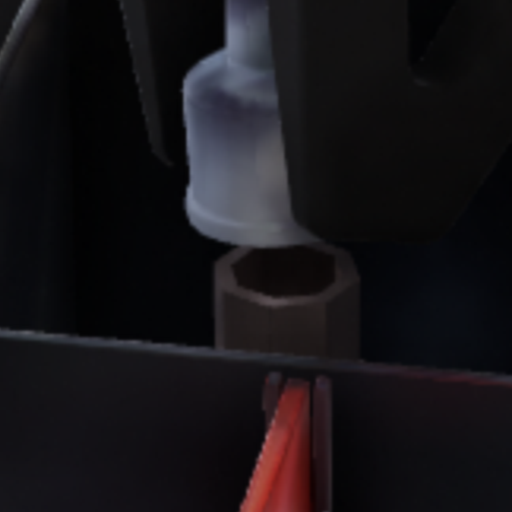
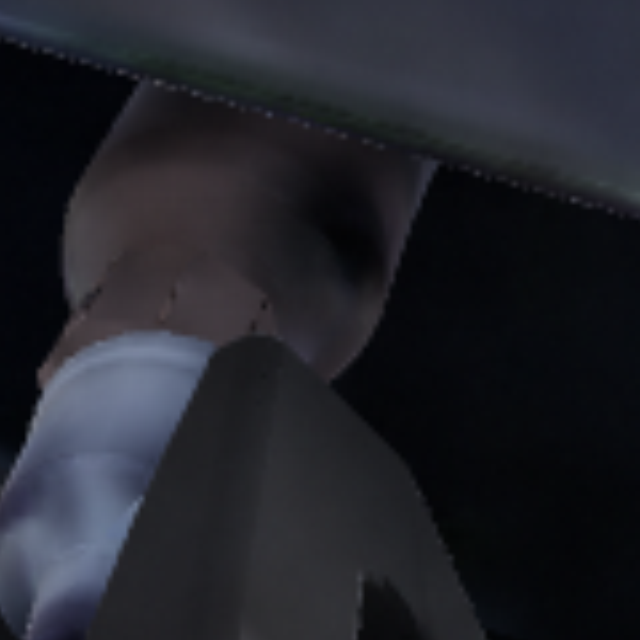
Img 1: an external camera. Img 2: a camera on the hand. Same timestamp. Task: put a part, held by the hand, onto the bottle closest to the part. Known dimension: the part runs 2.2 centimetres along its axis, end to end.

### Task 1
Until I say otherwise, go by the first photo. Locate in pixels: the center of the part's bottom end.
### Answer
[282, 207]

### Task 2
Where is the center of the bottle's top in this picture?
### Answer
[286, 270]

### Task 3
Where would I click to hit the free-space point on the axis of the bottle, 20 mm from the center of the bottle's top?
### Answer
[285, 65]

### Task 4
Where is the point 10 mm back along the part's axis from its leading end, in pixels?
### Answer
[274, 101]

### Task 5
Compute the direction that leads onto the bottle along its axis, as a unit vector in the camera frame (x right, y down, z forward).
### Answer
[0.03, 0.89, 0.45]

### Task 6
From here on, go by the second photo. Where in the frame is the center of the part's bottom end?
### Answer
[180, 456]

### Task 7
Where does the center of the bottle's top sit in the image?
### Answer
[139, 409]

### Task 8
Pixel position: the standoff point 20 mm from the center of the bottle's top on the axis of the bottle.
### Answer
[18, 624]

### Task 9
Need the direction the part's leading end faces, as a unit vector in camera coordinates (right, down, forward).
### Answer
[0.35, -0.41, 0.84]

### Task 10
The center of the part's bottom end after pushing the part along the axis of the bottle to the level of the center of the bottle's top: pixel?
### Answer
[203, 415]

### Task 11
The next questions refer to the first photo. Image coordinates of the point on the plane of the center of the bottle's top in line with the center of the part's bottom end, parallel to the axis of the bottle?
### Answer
[282, 249]

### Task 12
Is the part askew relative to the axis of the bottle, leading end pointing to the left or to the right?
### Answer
Right

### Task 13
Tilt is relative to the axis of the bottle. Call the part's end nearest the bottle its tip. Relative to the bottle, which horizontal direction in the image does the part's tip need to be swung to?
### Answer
Left

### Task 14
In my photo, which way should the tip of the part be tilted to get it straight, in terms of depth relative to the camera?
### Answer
Away from the camera

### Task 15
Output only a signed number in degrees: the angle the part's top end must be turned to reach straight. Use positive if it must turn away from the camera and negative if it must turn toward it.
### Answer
-3.9

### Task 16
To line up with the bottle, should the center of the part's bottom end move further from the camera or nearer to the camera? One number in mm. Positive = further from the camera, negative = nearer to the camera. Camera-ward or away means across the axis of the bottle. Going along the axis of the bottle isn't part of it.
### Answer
-3.9

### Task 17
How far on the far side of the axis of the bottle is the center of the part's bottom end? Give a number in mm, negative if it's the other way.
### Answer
3.9

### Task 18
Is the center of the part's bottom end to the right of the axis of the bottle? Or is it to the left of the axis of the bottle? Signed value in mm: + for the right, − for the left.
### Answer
-0.4
